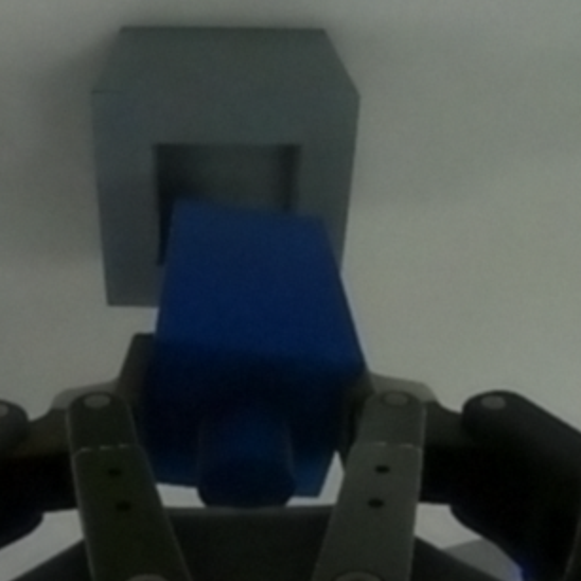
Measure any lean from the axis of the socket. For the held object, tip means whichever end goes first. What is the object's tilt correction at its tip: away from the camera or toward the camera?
The tip needs 6° toward the camera.

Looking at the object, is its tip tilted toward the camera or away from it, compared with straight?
away

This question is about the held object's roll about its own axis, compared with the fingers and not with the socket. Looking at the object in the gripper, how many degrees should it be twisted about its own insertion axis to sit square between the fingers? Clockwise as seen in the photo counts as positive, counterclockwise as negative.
-9°

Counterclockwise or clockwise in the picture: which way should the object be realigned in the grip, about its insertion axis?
counterclockwise

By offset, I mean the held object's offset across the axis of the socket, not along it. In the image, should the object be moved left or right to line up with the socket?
Left

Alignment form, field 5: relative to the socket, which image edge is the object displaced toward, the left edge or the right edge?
Right edge

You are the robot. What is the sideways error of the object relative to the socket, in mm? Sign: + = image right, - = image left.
+3.5 mm

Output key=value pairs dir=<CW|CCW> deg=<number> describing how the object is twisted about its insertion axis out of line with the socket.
dir=CW deg=8

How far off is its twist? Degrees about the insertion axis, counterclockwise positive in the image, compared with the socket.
-8
